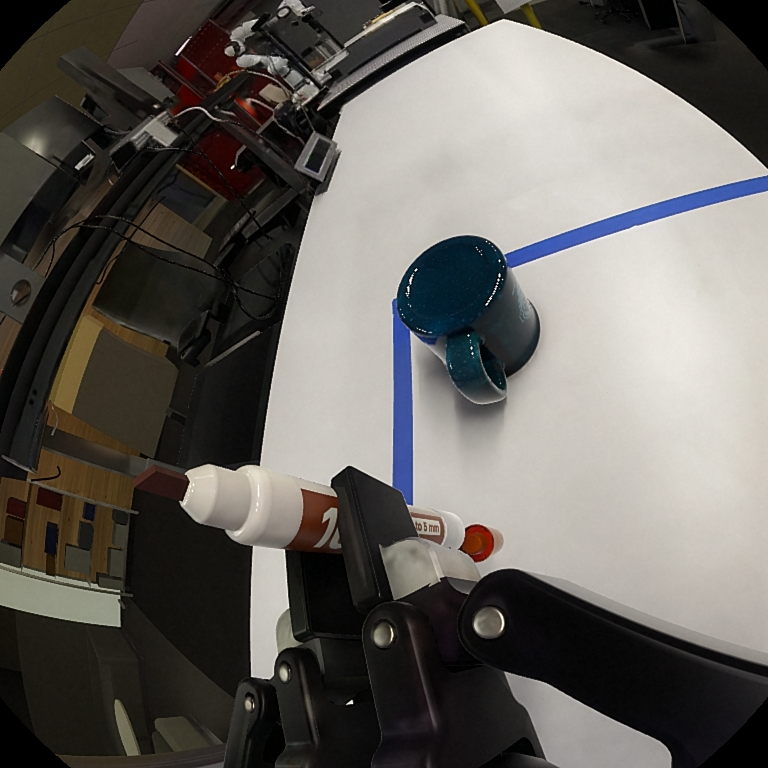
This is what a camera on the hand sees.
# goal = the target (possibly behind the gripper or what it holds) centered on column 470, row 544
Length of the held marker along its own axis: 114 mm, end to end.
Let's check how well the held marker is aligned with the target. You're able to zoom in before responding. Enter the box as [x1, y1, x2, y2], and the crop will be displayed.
[400, 470, 510, 580]
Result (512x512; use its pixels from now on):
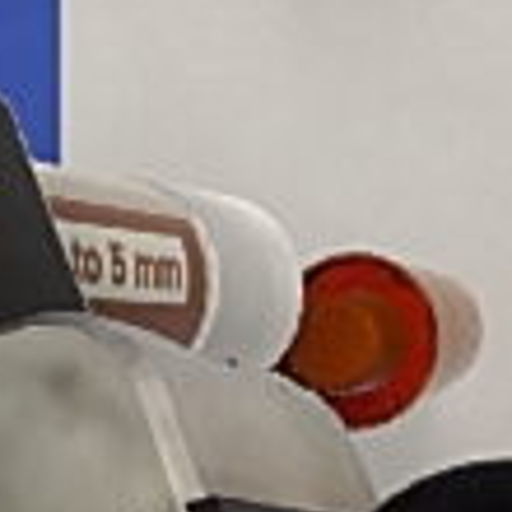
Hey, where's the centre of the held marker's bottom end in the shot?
(209,295)
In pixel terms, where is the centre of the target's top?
(330,344)
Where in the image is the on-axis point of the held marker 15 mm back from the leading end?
(124,288)
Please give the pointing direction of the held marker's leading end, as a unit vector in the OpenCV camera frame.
[0.60, 0.39, 0.70]
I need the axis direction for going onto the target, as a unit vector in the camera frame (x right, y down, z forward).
[0.59, 0.36, 0.72]
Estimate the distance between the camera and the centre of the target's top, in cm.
16.4 cm
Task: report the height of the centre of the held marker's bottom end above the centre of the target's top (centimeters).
2.32 cm
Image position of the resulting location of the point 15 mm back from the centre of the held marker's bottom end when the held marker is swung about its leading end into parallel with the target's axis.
(125,296)
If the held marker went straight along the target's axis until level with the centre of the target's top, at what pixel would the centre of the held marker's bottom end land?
(313,292)
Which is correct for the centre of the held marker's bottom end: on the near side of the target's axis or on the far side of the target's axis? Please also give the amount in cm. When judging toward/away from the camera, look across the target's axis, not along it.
far side, 0.16 cm
